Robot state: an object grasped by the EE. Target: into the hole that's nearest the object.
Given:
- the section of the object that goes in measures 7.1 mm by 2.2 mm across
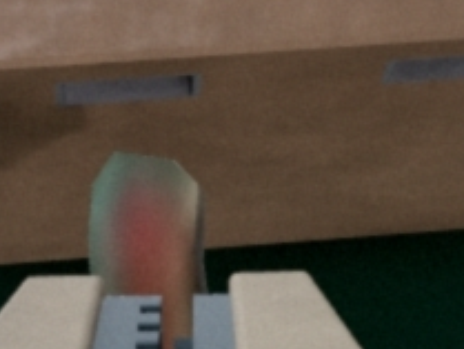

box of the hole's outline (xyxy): [62, 74, 194, 104]
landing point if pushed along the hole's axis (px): (131, 70)
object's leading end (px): (139, 152)
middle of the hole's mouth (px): (128, 90)
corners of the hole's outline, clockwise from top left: (62, 83), (194, 74), (192, 96), (63, 104)
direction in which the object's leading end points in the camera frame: [-0.09, -0.97, 0.23]
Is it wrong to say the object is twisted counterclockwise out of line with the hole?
No
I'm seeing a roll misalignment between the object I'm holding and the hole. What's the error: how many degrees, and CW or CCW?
17° CCW
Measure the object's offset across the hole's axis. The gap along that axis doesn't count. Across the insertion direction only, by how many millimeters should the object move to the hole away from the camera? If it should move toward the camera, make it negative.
+2.7 mm
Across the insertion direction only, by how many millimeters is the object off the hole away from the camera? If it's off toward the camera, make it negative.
-2.7 mm
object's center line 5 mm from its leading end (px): (146, 232)
